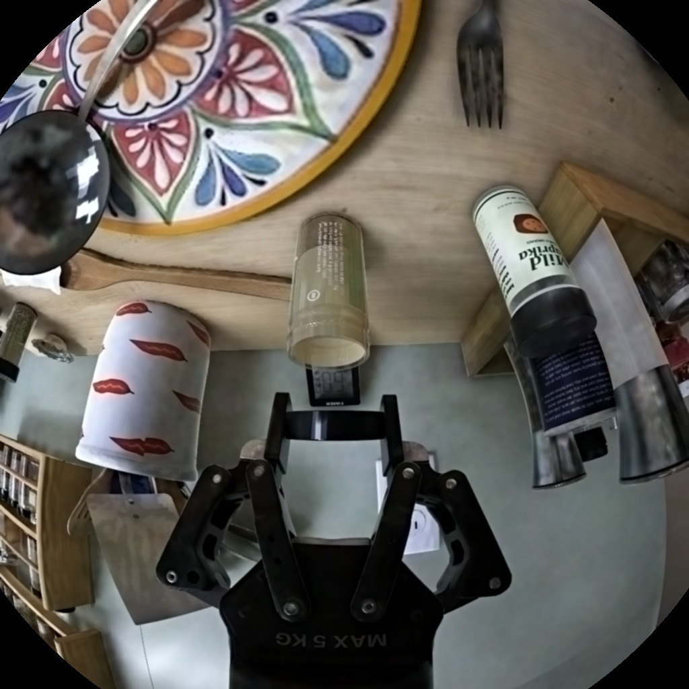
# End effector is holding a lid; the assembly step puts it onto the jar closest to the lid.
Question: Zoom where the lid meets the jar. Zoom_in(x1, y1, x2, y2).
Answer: zoom_in(270, 290, 430, 450)
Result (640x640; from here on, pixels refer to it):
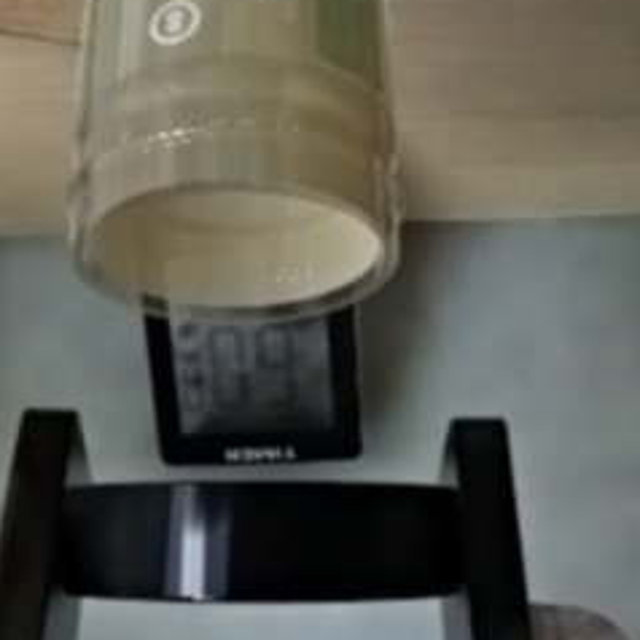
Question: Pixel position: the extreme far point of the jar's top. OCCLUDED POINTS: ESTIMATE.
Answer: (235, 325)
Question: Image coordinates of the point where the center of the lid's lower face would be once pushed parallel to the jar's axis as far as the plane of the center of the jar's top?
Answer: (258, 259)
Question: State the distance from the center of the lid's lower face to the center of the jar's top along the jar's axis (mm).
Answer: 32.9 mm
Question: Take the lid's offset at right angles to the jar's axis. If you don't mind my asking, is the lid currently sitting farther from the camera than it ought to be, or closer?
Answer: closer
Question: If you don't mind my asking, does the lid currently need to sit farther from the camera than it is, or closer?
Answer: farther
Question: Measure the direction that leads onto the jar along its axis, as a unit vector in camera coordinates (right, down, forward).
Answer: [-0.02, -0.89, 0.46]
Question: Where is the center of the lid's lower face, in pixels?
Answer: (261, 494)
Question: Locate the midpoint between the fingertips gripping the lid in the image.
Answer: (262, 440)
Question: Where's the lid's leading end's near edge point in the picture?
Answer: (263, 480)
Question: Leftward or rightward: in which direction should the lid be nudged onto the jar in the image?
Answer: Leftward
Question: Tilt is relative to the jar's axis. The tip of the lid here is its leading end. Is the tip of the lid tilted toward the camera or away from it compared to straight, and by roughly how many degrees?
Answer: Toward the camera, 10°
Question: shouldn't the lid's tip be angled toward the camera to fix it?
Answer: no
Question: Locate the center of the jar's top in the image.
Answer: (234, 263)
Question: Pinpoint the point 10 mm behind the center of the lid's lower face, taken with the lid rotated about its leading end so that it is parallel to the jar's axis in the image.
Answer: (262, 572)
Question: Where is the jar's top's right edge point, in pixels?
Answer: (399, 262)
